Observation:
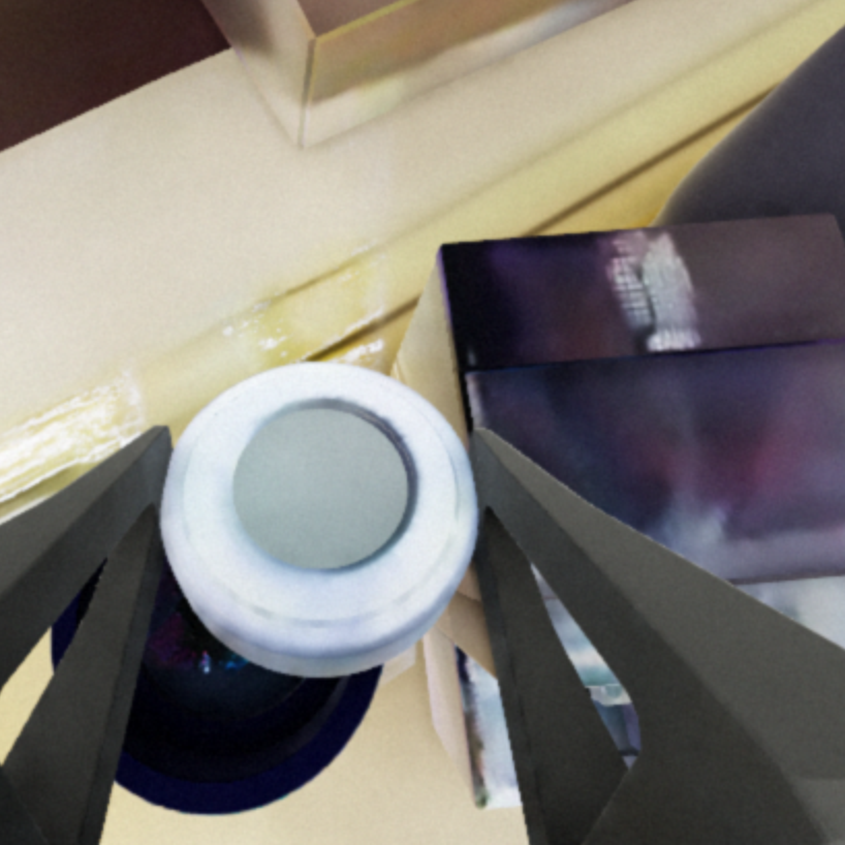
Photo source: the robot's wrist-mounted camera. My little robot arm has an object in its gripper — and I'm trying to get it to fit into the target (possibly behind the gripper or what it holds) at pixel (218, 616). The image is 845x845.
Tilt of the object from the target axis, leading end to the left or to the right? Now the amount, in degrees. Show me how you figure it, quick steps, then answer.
Leading end at (319, 514)
10 mm back along its center line: (319, 492)
If it were straight, that would be at (318, 513)
The difference has a component of 0.9 px to the right
At about 5.22 px/mm, that's 0.9 / 5.22 = 0.2 mm
Its rear end leans asin(0.2 / 10) = 1° that way, so its leading end points to the left
Final answer: left, 1 degree
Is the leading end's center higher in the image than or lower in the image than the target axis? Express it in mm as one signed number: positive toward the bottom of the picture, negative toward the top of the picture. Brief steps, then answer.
Leading end at (319, 514), target at (218, 616)
Gap along the axis ≈ 14.2 mm
Pushed straight in, it lands at (320, 516)
Its miss has a component of 100.8 px toward the top of the picture
Scale that way ≈ 4.74 px/mm
Offset = 100.8 / 4.74 = 21.3 mm
Final answer: -21.3
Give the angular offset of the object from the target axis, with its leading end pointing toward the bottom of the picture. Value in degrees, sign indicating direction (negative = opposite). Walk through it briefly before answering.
Leading end at (319, 514)
10 mm back along its center line: (319, 492)
If it were straight, that would be at (318, 513)
The difference has a component of 21.3 px toward the top of the picture
At about 5.38 px/mm, that's 21.3 / 5.38 = 4.0 mm
Its rear end leans asin(4.0 / 10) = 24° that way, so its leading end points toward the bottom of the picture
Final answer: +24
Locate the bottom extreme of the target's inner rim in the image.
(210, 783)
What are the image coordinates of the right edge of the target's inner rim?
(360, 617)
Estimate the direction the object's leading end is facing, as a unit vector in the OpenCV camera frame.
[-0.01, 0.65, 0.76]
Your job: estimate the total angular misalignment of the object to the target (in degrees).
23 degrees
